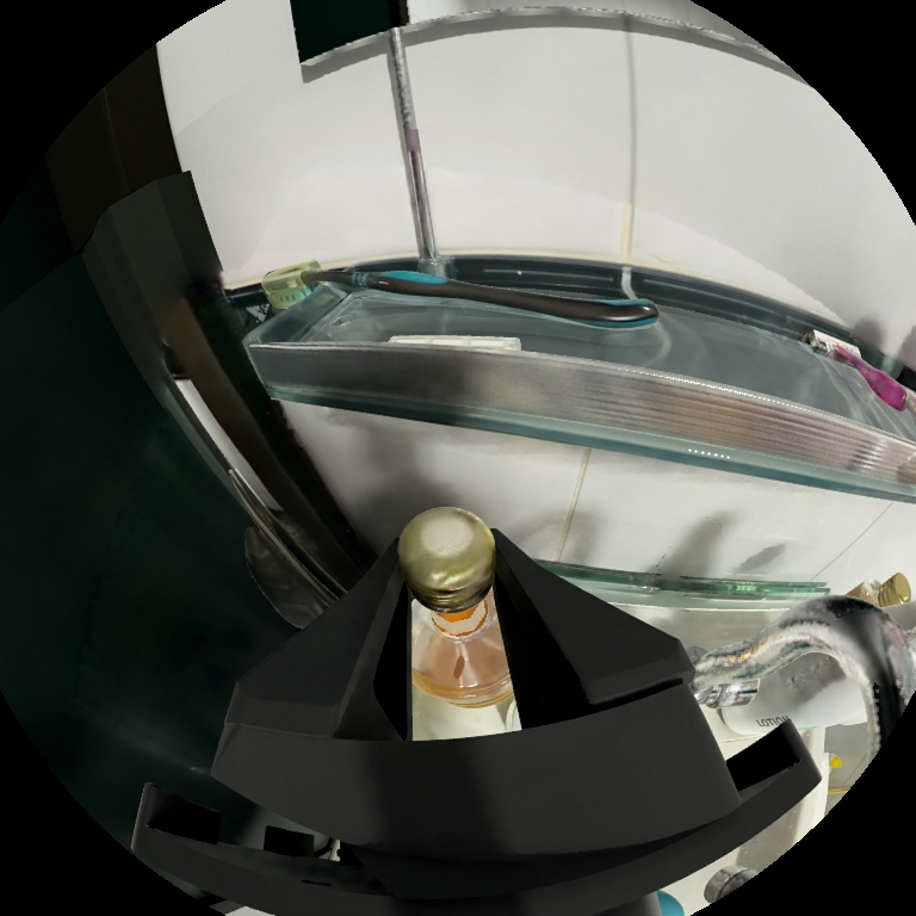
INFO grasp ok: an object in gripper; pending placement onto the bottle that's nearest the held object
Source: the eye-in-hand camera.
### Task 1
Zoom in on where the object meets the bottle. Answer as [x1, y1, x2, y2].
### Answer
[380, 520, 540, 680]
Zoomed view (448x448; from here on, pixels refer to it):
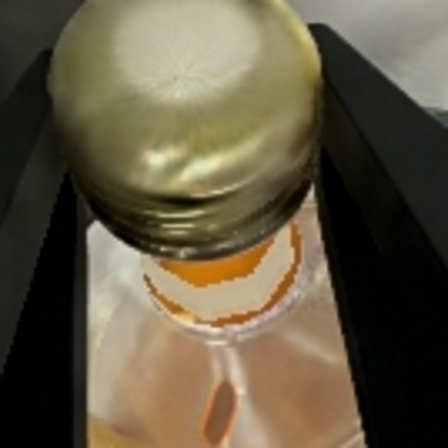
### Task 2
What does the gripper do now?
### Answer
Swing the object's back end 4° to the left and 4° away from the viewer, pivoting on its leading end. Move the object 1 mm to the left and 3 mm away from the viewer. Then slide it straight on.
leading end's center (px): (194, 144)
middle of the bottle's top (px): (209, 220)
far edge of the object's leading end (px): (161, 40)
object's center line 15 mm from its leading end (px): (189, 92)
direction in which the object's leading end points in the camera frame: [0.01, 0.64, 0.77]
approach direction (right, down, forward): [0.11, 0.67, 0.73]
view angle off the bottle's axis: 21°
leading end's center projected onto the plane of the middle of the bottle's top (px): (222, 233)
